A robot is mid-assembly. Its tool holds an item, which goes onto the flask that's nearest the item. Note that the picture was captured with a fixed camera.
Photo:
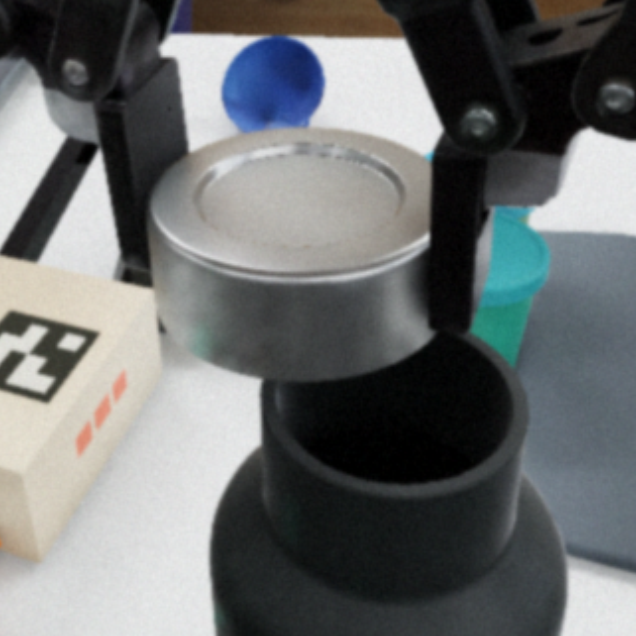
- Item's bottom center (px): (300, 289)
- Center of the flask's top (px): (392, 393)
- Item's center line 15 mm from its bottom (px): (299, 223)
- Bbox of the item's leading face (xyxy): [155, 216, 450, 384]
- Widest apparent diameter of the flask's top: 271 px
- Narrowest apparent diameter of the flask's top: 185 px
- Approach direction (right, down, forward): [0.06, 0.84, 0.53]
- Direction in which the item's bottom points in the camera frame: [0.07, 0.87, 0.48]
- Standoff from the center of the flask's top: 1.11 cm
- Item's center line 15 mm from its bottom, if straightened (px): (300, 225)
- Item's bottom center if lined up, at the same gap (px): (394, 347)
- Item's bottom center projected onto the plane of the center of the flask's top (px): (301, 333)
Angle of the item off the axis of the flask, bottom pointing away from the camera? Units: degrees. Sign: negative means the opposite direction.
-4
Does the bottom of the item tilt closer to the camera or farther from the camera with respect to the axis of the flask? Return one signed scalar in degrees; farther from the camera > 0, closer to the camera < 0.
-4
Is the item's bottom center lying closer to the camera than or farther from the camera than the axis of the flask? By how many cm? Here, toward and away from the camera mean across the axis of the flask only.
1.57 cm farther
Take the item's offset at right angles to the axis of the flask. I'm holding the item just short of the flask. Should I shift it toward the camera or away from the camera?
I should shift it toward the camera.
